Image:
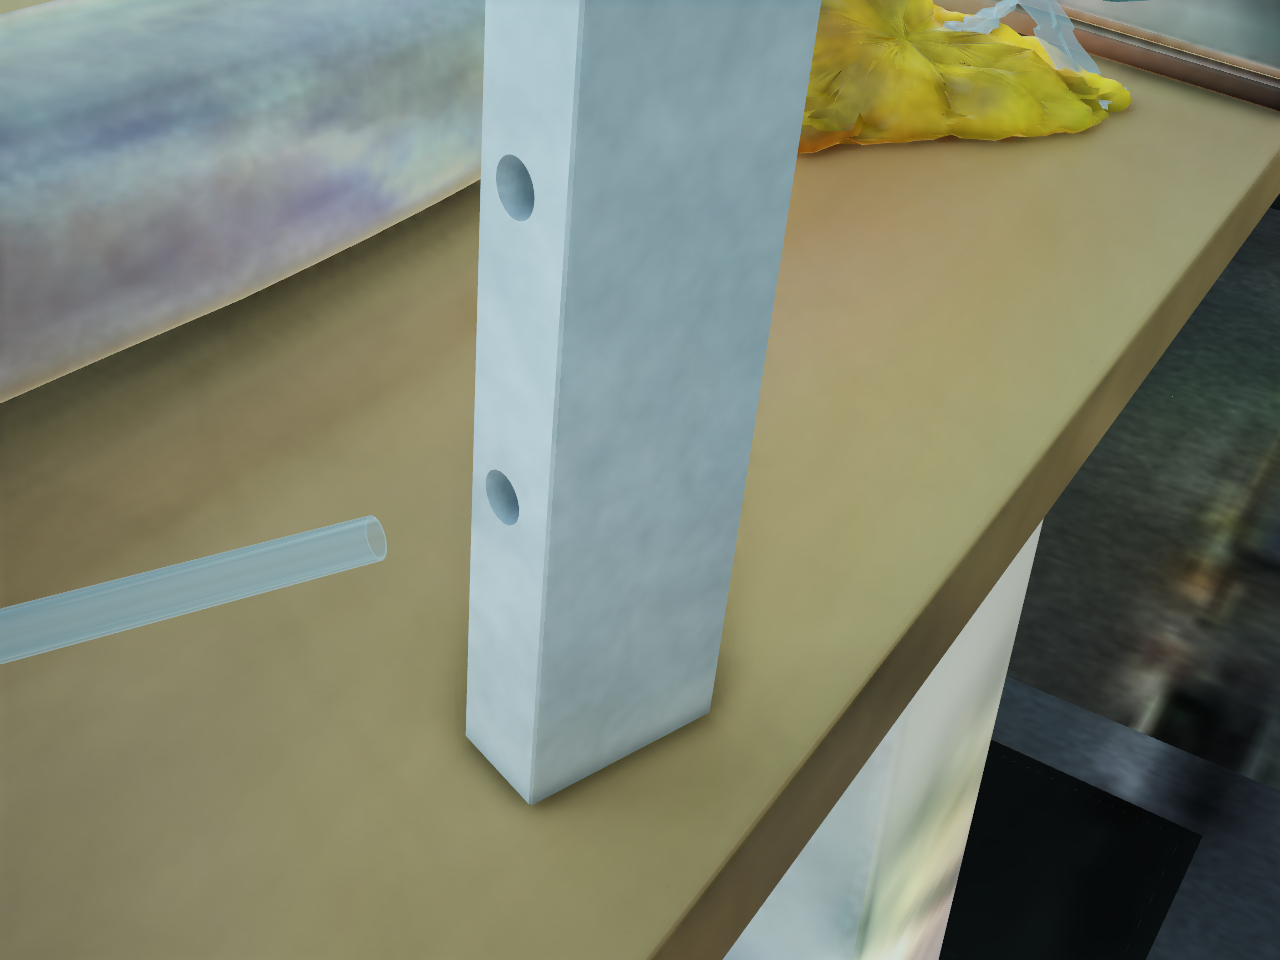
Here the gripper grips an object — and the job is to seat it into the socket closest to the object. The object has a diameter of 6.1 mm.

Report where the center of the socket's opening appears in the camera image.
(502, 497)

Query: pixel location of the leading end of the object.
(375, 537)

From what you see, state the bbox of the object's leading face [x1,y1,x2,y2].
[365, 515, 386, 560]

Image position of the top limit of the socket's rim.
(491, 469)

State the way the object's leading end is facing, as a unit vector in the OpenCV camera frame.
[0.80, -0.21, 0.56]

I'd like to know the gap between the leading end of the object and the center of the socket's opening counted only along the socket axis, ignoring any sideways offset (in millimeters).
19 mm

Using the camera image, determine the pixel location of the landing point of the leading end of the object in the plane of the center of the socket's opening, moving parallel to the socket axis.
(493, 493)

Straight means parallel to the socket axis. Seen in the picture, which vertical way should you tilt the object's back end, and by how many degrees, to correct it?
Down, 5°

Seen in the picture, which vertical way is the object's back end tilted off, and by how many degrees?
Up, 5°

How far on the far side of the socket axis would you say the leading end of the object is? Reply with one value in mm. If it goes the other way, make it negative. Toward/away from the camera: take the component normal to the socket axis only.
2

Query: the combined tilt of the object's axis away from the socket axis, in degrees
6°
